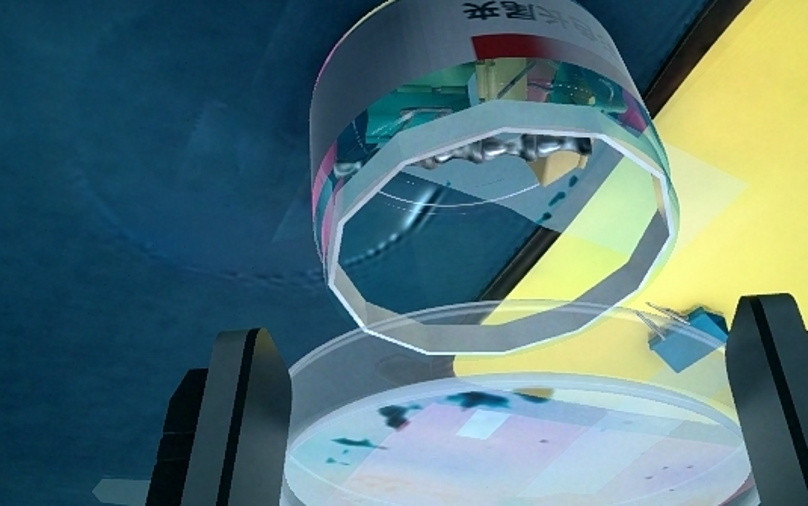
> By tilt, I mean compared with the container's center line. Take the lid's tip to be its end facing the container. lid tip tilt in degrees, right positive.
9
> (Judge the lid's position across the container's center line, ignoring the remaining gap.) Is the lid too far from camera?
No
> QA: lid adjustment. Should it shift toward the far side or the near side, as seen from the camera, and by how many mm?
Far side, 12.0 mm
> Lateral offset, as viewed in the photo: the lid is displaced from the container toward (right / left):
Left
